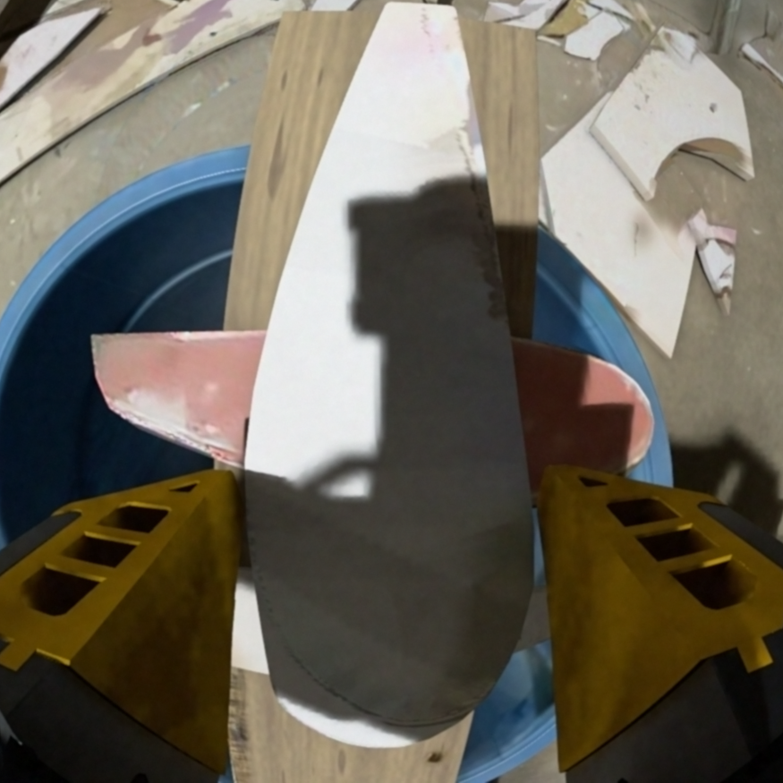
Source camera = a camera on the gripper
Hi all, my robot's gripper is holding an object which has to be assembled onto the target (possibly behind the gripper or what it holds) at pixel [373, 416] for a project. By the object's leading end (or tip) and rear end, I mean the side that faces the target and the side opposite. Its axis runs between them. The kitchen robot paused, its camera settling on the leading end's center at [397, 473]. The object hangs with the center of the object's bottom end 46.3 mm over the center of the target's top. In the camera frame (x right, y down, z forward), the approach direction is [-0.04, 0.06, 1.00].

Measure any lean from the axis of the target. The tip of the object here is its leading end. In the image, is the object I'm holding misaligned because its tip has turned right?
Yes
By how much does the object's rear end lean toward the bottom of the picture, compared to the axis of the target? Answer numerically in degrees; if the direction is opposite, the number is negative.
9
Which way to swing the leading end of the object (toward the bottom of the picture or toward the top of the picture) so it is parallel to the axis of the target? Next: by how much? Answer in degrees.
9 deg down
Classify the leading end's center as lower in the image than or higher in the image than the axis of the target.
Lower
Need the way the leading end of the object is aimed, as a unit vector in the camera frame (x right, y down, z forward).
[0.01, -0.10, 0.99]
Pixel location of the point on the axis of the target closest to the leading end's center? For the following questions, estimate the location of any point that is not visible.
[375, 447]
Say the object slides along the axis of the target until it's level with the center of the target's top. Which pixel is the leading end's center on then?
[388, 434]
